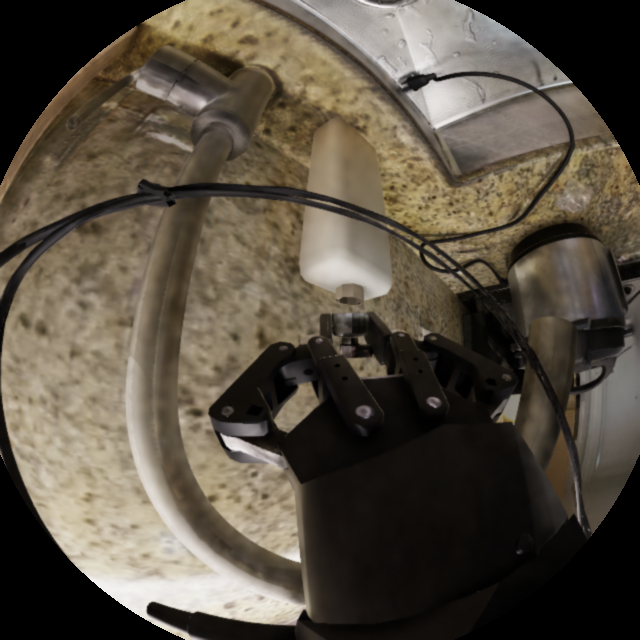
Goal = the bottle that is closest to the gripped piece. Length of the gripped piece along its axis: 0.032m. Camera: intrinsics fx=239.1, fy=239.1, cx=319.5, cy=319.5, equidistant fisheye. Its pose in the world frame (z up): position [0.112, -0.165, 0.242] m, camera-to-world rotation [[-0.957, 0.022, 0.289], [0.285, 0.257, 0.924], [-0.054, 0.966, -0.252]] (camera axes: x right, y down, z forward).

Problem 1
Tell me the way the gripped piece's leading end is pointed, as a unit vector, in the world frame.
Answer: [-0.04, -0.31, -0.95]
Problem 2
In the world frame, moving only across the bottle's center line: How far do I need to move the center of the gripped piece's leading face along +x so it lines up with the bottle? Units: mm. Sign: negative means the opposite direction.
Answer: 0.3
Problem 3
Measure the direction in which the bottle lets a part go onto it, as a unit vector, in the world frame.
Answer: [0.00, 0.00, -1.00]
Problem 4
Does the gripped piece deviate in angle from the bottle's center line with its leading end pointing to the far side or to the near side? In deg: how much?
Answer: 18° to the near side
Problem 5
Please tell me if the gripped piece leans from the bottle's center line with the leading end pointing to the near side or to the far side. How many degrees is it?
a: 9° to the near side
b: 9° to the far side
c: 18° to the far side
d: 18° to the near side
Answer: d
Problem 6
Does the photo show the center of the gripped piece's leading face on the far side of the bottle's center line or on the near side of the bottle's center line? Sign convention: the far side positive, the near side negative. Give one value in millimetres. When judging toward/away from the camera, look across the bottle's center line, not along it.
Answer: -0.2
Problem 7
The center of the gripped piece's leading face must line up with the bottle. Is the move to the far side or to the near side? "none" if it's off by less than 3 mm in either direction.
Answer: none
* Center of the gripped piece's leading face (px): (350, 312)
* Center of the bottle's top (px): (349, 300)
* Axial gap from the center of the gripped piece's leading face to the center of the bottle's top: 8.2 mm
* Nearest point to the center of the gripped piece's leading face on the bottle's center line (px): (349, 312)
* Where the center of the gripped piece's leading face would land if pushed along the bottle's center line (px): (350, 300)
